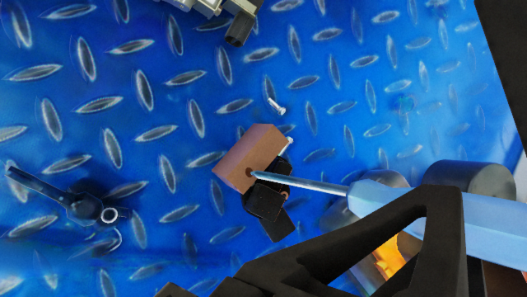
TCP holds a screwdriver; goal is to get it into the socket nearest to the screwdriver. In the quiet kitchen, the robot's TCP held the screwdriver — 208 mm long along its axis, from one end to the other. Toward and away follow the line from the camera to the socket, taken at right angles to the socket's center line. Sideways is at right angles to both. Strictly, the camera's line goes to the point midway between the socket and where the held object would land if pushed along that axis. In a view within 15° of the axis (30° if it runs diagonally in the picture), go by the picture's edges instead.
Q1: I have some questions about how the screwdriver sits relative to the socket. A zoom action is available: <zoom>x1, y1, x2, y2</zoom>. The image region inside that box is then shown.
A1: <zoom>200, 130, 300, 230</zoom>
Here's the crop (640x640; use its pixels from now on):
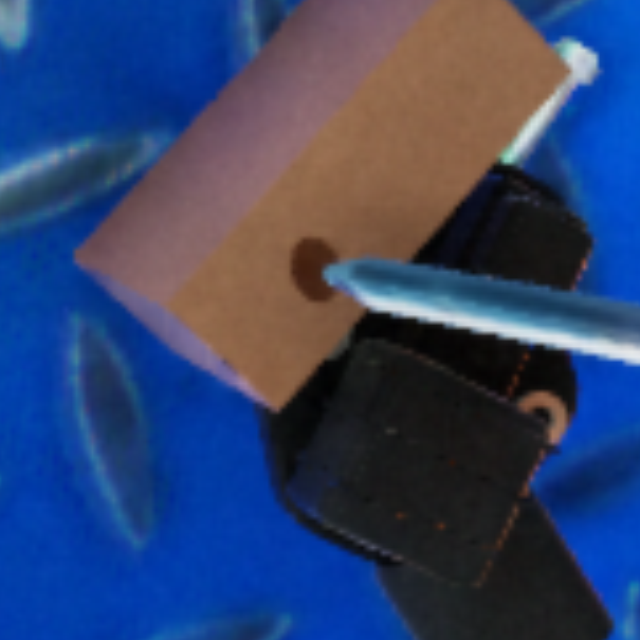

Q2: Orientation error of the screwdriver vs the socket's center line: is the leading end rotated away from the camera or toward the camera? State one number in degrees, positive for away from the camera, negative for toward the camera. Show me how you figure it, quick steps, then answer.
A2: Leading end at (331, 274)
30 mm back along its center line: (497, 314)
If it were straight, that would be at (439, 317)
The difference has a component of 55.9 px away from the camera
At about 9.71 px/mm, that's 55.9 / 9.71 = 5.8 mm
Its rear end leans asin(5.8 / 30) = 11° that way, so its leading end points toward the camera
Final answer: -11

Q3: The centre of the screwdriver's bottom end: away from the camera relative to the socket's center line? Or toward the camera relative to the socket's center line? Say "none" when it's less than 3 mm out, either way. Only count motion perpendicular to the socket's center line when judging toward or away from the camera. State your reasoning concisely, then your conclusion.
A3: Leading end at (331, 274), socket at (316, 270)
Gap along the axis ≈ 5.0 mm
Pushed straight in, it lands at (315, 267)
Its miss has a component of 1.2 px toward the camera
Scale that way ≈ 8.8 px/mm
Offset = 1.2 / 8.8 = 0.1 mm
Final answer: none

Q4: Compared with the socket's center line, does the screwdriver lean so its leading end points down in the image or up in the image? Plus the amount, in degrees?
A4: 4° down
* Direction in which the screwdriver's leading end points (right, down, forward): [-0.55, -0.07, 0.83]
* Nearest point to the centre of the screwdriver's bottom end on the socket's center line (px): (332, 276)
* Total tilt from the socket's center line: 12°
